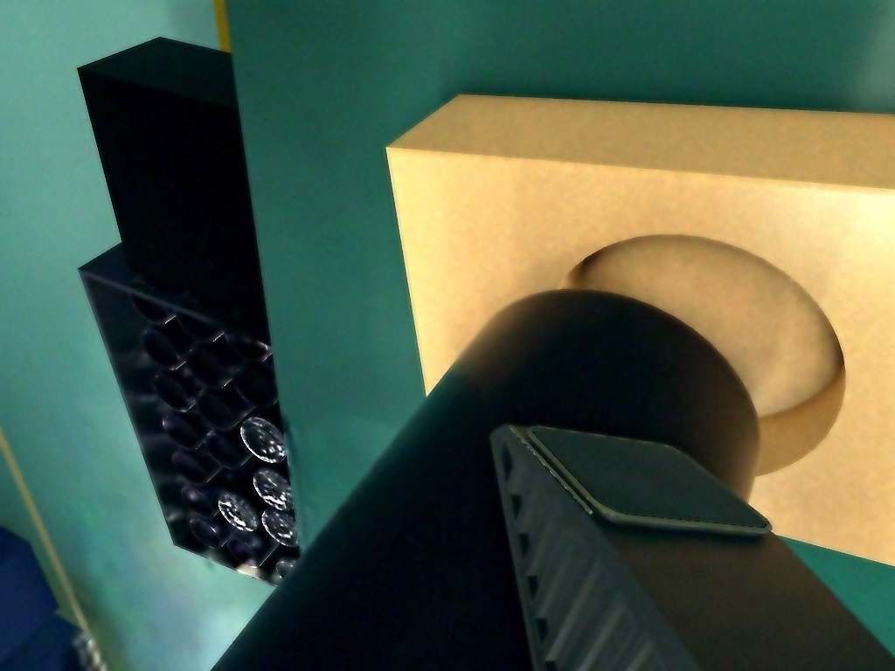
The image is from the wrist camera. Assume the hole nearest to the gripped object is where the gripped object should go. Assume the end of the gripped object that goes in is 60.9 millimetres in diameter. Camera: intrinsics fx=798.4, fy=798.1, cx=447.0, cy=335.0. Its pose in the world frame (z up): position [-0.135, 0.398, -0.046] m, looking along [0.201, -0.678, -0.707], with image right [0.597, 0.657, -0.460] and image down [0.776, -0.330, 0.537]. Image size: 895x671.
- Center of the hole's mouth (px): [682, 367]
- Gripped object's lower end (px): [602, 416]
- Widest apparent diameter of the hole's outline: 310 px
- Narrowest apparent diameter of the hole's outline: 236 px
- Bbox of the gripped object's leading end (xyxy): [467, 285, 761, 527]
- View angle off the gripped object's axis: 44 degrees
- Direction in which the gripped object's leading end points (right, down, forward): [0.45, -0.54, 0.71]
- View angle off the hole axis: 38 degrees
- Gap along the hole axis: 19 mm
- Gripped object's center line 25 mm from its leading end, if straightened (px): [558, 500]
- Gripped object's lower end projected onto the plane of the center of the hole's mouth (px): [631, 363]
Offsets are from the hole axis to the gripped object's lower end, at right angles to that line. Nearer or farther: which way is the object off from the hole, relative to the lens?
Farther
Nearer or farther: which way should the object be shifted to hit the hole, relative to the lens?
Nearer
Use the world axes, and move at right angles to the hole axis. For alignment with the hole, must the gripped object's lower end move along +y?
Yes
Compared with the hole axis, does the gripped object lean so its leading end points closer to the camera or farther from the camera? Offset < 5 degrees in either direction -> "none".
none
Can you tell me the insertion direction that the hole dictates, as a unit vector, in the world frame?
[0.00, 0.00, -1.00]
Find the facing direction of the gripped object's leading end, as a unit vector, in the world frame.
[-0.01, 0.00, -1.00]
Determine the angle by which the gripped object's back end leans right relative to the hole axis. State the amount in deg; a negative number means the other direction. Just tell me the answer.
0
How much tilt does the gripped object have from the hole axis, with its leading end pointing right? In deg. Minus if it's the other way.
0
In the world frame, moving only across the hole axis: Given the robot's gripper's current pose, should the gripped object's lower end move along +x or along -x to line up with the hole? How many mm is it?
5 mm +x
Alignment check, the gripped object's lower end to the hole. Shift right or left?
Right
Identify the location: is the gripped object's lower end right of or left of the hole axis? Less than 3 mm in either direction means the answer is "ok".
Left
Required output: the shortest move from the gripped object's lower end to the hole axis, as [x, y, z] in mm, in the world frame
[5.0, 9.9, 0.0]
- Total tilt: 1 degree
